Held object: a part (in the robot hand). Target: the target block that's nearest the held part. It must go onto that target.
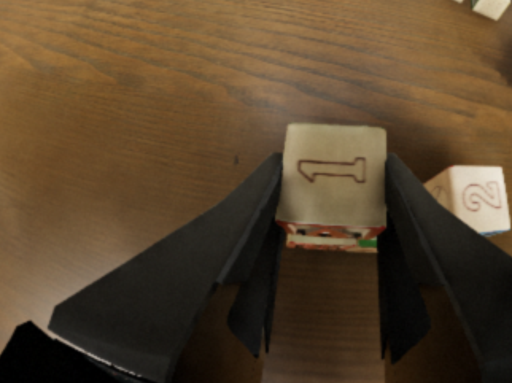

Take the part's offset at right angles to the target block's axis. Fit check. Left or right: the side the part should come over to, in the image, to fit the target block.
Right
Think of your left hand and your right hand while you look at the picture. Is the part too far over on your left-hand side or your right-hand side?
It's too far over on the left-hand side.
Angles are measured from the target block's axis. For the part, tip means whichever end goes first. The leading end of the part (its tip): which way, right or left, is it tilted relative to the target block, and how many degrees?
Right, 9.6°
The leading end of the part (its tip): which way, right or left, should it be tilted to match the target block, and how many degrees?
Left, 9.6°
